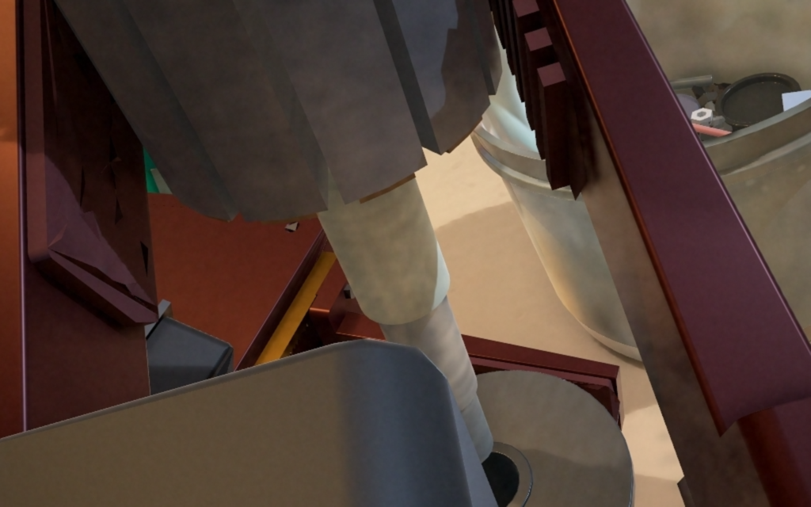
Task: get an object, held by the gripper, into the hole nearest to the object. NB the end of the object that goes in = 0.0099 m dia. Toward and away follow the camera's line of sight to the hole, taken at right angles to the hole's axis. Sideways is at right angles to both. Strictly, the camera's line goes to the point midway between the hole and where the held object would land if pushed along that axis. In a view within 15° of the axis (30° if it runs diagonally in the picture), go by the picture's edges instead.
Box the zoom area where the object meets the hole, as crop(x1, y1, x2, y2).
crop(410, 337, 580, 507)
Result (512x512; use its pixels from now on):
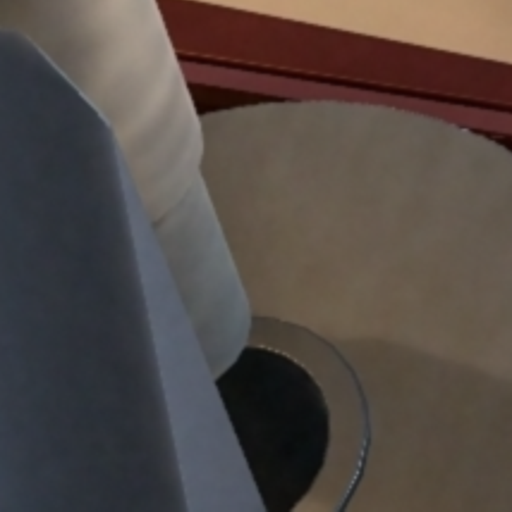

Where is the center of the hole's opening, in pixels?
(221, 441)

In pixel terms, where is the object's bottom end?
(178, 335)

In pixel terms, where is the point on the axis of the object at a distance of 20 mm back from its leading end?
(100, 146)

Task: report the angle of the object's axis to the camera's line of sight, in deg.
36°

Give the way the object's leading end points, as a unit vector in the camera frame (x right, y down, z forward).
[0.28, 0.72, 0.64]

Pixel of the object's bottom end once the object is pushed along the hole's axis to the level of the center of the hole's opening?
(191, 357)

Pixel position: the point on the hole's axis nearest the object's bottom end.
(208, 420)

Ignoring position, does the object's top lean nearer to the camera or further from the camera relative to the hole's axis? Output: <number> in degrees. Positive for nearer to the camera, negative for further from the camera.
4

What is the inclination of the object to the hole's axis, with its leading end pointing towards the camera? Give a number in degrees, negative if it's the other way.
-4

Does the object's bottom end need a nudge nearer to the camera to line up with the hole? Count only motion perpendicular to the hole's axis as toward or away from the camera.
Yes
